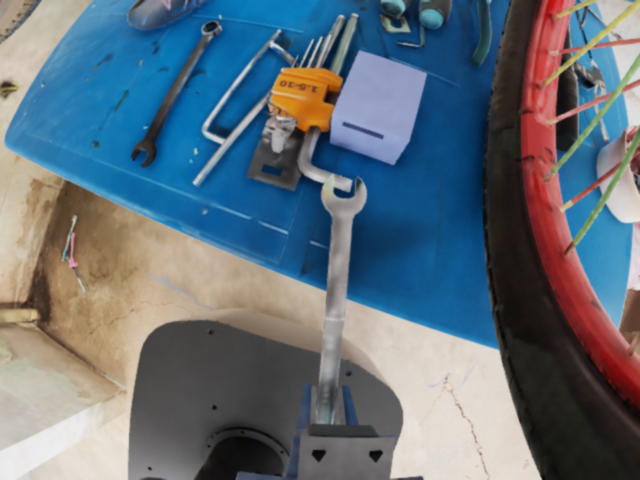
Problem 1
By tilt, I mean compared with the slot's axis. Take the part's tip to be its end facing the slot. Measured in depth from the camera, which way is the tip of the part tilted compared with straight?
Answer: Toward the camera

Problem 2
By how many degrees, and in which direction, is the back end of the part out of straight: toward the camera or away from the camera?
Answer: 3°, away from the camera

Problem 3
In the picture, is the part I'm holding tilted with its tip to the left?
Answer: Yes

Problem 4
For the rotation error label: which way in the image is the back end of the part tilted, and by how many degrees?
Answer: Right, 15°

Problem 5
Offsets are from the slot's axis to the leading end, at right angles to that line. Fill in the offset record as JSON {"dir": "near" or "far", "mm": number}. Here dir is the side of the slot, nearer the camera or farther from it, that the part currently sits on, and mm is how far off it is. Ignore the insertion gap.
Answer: {"dir": "near", "mm": 2}
